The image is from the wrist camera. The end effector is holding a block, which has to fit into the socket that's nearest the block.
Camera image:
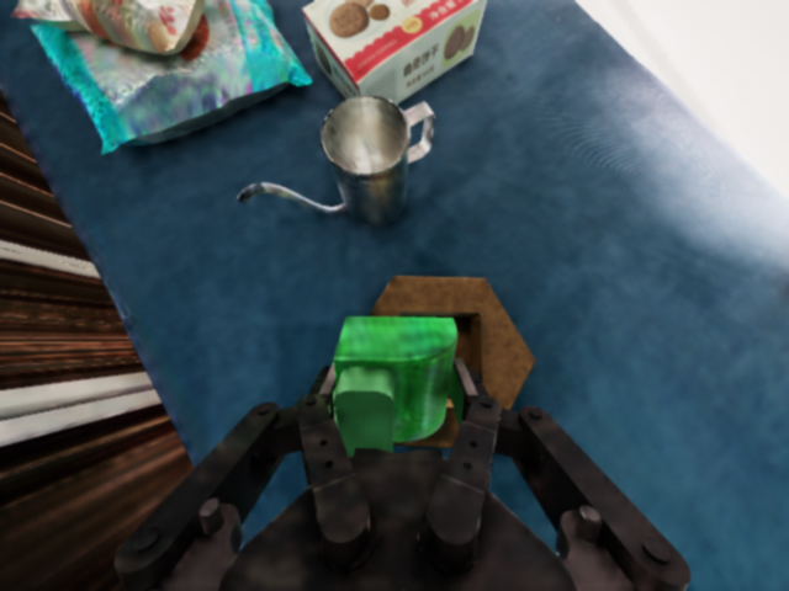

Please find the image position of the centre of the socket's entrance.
(439, 357)
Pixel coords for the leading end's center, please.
(398, 359)
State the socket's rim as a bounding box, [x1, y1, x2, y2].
[395, 310, 483, 408]
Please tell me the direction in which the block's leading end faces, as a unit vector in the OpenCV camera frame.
[0.02, -0.50, 0.87]
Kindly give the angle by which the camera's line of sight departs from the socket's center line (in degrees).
9
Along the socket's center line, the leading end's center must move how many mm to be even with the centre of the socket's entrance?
Hard to tell from nearly end-on: about 13 to 35 mm. A look from the side would help.
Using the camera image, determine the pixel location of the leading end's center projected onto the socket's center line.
(446, 360)
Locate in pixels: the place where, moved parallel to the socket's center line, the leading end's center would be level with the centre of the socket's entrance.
(398, 357)
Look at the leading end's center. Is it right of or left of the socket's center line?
left
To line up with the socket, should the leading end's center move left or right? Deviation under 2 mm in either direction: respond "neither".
right
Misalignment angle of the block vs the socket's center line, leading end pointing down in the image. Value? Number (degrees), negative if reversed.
-39
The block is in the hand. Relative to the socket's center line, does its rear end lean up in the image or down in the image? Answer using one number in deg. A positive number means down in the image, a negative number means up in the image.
39
